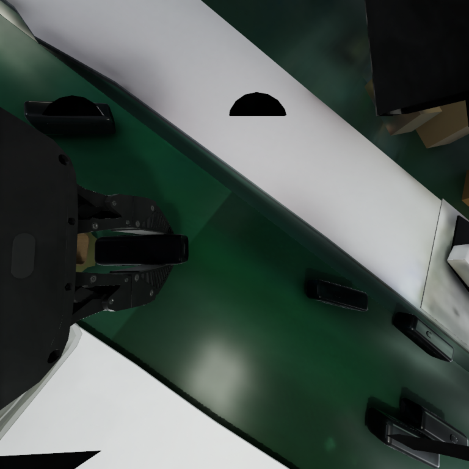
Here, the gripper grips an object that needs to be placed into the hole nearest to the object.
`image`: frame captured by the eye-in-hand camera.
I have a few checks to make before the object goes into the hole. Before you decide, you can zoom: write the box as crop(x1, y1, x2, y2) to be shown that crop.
crop(0, 190, 200, 390)
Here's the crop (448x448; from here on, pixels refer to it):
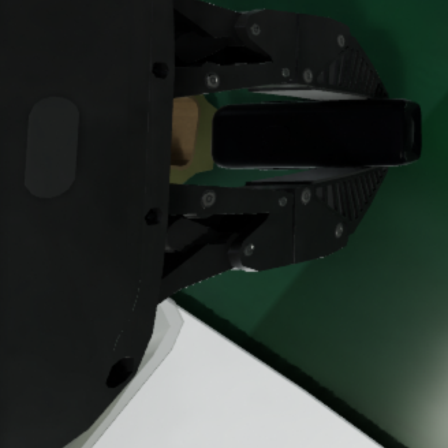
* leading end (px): [234, 136]
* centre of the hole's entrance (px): [174, 128]
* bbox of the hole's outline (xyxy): [141, 84, 200, 167]
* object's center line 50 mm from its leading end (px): [326, 133]
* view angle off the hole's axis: 61 degrees
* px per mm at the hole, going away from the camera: 1.3
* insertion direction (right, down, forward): [-0.97, 0.00, -0.25]
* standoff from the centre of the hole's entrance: 25.6 mm
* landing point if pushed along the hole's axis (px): [174, 137]
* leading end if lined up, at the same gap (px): [234, 127]

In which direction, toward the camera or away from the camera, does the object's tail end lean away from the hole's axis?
toward

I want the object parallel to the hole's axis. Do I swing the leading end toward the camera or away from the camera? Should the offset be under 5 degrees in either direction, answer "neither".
toward

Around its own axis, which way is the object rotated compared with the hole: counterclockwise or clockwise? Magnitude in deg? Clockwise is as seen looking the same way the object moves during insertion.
counterclockwise, 10 degrees

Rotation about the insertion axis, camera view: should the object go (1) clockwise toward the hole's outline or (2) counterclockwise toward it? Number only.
1
